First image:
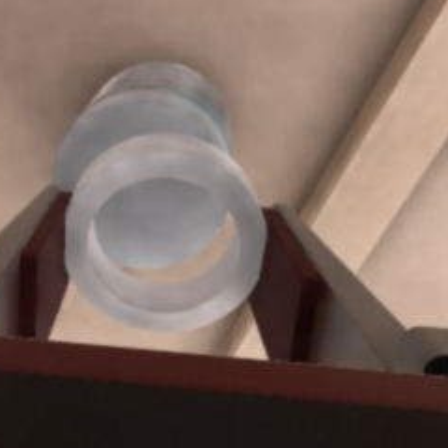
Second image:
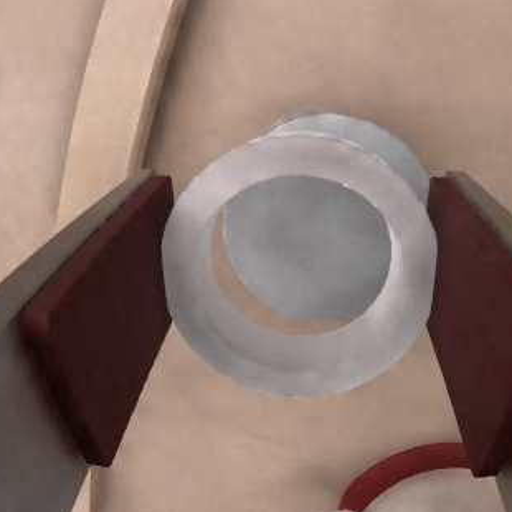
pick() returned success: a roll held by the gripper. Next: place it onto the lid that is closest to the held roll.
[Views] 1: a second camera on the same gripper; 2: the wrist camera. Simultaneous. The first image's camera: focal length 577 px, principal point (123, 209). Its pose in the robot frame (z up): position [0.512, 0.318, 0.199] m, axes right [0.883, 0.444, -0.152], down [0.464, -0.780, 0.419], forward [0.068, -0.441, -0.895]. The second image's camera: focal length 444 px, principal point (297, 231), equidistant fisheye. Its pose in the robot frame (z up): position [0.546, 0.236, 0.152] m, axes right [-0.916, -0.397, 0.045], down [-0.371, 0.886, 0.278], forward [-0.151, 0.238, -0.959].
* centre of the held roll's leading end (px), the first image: (163, 222)
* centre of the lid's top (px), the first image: (139, 191)
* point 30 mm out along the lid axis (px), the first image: (122, 244)
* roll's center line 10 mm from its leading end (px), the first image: (163, 242)
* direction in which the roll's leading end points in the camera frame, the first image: [0.07, -0.43, 0.90]
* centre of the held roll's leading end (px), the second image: (300, 255)
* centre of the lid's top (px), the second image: (332, 227)
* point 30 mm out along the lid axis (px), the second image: (355, 278)
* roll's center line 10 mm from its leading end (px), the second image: (298, 275)
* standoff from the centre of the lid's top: 0.0176 m
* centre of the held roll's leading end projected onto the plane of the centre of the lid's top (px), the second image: (296, 228)
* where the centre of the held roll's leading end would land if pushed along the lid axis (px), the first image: (169, 193)

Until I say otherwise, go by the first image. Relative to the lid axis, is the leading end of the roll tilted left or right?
left

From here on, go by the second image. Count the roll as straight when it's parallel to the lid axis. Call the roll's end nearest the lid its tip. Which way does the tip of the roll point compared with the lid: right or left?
Right

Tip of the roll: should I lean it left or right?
Left.
